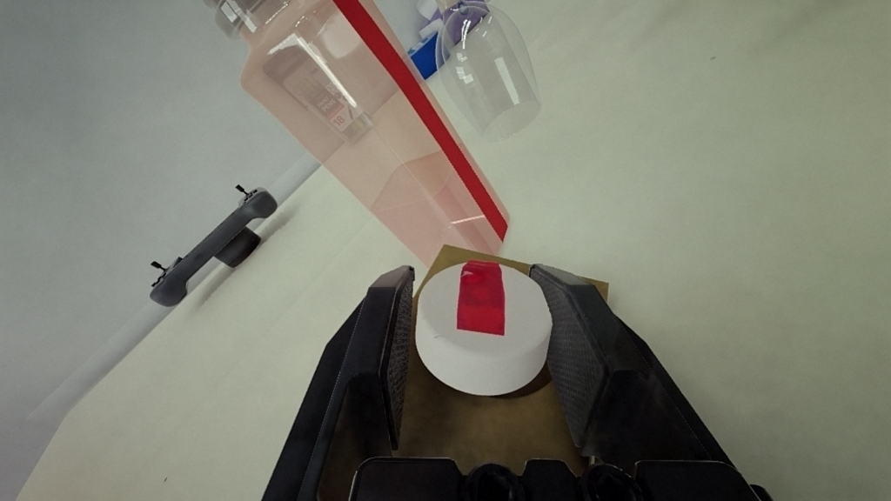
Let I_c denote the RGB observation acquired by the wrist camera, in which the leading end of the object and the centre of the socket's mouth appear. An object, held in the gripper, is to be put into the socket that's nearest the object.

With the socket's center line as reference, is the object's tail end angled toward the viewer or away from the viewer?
Away
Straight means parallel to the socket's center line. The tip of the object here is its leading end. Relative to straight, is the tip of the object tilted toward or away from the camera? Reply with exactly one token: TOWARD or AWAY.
TOWARD
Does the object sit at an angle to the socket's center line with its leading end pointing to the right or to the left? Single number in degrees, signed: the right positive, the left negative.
-4.6
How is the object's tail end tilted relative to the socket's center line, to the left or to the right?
Right
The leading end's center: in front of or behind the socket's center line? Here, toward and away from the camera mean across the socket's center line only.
In front
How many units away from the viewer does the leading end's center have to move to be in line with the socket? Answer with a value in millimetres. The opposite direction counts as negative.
3.5
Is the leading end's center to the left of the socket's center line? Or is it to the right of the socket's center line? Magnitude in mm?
Left, 6.0 mm
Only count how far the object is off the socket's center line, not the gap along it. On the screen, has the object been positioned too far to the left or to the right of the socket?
It has been positioned too far to the left.
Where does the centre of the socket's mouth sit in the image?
(500, 332)
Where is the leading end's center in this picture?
(480, 334)
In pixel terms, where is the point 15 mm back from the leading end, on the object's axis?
(485, 299)
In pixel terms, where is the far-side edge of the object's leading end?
(482, 290)
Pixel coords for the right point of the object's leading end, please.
(547, 341)
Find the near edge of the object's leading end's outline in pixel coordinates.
(479, 395)
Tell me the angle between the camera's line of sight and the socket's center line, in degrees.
29.3 degrees
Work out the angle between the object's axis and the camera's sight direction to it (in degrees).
40.3 degrees
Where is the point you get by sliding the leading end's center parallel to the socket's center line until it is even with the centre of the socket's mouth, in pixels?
(481, 341)
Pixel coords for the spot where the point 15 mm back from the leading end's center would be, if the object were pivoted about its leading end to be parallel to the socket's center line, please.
(480, 307)
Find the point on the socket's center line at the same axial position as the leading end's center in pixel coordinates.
(500, 325)
